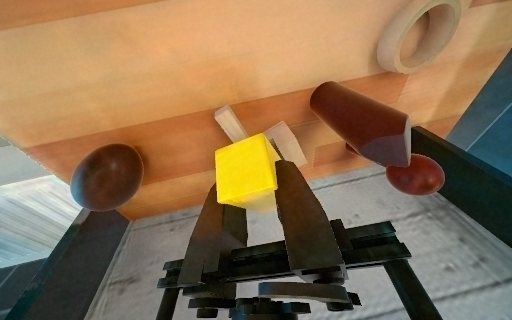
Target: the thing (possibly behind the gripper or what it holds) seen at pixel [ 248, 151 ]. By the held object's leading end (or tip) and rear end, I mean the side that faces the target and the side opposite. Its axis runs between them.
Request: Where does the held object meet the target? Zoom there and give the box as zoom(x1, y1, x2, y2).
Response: zoom(150, 60, 340, 250)
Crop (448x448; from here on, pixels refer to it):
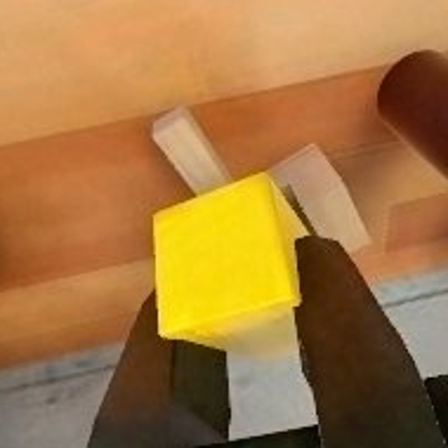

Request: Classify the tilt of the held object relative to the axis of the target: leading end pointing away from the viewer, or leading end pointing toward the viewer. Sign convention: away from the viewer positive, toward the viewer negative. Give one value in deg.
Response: -23.0

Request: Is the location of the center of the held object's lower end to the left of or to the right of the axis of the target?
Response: right

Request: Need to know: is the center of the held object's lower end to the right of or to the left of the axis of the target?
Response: right
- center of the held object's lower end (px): (255, 238)
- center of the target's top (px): (231, 216)
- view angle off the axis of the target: 36.5 deg
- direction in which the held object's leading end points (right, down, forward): [-0.15, -0.88, 0.45]
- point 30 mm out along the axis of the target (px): (246, 284)
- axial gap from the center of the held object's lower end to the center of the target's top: 13.5 mm
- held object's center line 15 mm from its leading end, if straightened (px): (265, 274)
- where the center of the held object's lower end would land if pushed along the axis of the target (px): (247, 212)
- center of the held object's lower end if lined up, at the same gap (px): (237, 243)
